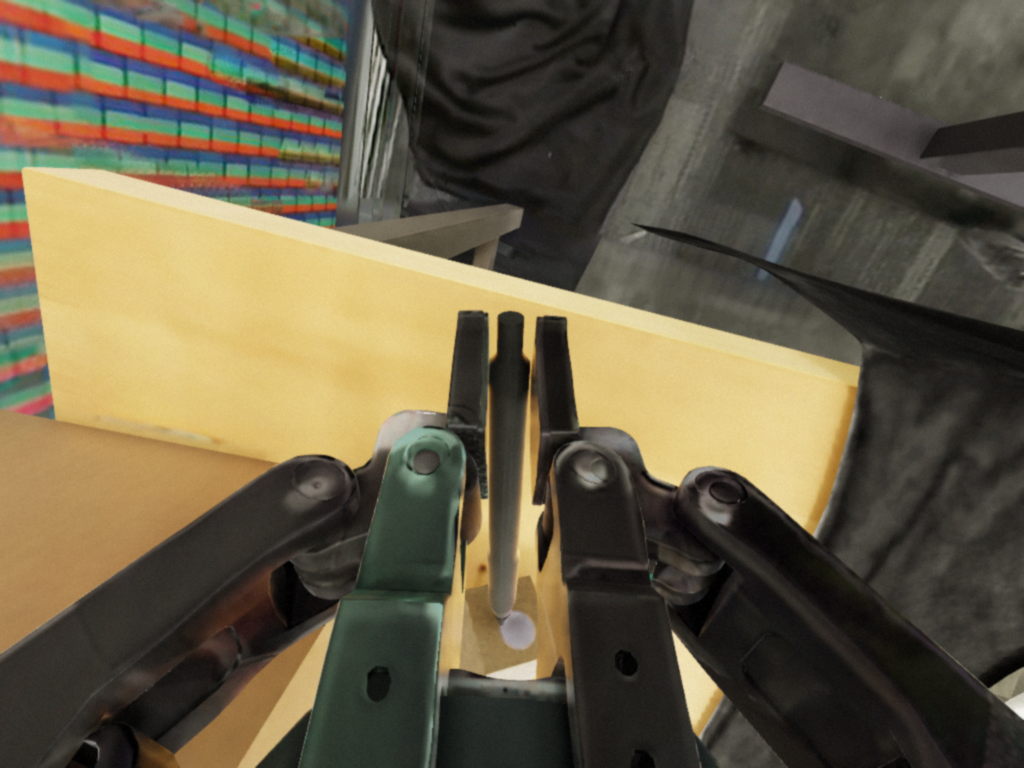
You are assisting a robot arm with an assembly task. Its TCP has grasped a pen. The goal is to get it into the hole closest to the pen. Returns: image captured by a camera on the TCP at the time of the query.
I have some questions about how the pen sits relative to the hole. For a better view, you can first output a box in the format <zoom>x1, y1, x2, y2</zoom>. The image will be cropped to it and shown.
<zoom>430, 560, 550, 680</zoom>
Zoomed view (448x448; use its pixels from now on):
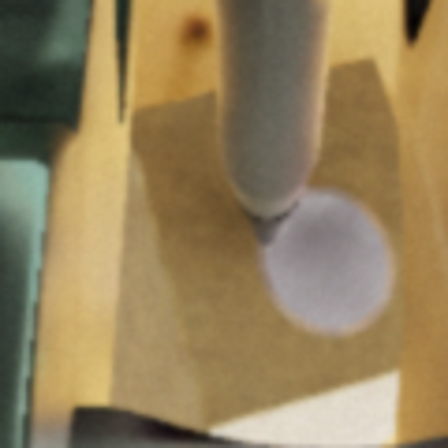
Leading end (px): (266, 236)
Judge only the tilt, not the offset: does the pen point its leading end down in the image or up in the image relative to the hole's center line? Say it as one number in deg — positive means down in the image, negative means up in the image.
5
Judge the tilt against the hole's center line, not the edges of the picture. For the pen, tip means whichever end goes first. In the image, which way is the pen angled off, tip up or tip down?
Tip down
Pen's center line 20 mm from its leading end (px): (270, 137)
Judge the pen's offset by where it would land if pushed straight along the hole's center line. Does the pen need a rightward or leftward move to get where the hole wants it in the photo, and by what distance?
Rightward, 8 mm
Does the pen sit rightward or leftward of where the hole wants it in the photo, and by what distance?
Leftward, 8 mm
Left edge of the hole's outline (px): (264, 251)
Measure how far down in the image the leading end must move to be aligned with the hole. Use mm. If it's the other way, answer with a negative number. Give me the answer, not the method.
0
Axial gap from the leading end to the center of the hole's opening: 3 mm
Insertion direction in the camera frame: [-0.30, 0.70, 0.65]
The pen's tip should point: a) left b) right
a
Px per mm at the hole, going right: 8.9
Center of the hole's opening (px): (326, 259)
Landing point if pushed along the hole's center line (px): (258, 247)
